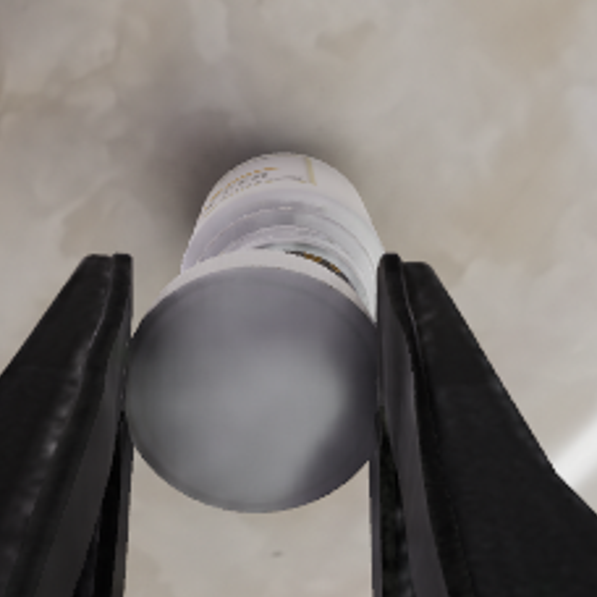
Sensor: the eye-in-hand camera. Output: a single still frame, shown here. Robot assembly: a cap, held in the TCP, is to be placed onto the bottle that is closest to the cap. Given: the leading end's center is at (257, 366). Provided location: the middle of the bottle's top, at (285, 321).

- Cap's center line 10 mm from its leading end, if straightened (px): (255, 399)
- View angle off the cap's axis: 14 degrees

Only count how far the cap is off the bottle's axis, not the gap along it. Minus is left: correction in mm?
3.5 mm

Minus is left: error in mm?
-3.5 mm
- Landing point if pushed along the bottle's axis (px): (261, 298)
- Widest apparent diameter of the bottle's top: 170 px
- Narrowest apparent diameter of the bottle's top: 151 px

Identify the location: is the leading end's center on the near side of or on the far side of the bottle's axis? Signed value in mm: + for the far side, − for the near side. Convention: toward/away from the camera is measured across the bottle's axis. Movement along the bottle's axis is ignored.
-3.5

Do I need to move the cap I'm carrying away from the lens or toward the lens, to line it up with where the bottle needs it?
I need to move it away from the lens.

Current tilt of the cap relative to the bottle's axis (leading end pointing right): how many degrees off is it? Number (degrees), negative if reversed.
0
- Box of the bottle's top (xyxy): [200, 242, 369, 394]
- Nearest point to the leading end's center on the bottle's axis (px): (287, 392)

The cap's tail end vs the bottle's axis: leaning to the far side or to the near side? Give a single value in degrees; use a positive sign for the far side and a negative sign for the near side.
-7

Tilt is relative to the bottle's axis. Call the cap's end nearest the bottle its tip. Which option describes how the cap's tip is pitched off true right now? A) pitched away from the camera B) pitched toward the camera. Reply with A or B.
A
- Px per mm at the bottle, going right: 7.0
